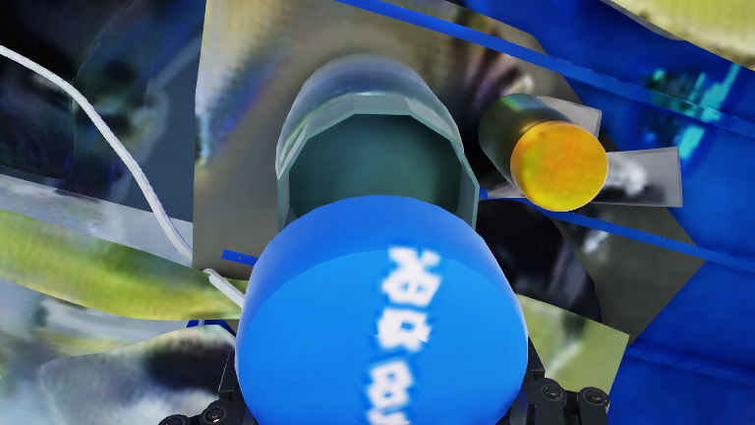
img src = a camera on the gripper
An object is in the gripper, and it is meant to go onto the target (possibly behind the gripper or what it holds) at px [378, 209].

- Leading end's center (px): (376, 309)
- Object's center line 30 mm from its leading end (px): (383, 383)
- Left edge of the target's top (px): (276, 221)
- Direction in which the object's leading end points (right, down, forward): [-0.06, -0.45, 0.89]
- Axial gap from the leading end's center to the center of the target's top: 32.1 mm
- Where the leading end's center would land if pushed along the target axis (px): (371, 260)
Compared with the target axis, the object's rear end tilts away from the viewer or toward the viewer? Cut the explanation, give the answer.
Away
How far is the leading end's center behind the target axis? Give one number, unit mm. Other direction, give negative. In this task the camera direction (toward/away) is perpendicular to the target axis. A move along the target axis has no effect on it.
18.2
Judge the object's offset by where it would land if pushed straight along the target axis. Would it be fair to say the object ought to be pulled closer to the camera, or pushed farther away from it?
pulled
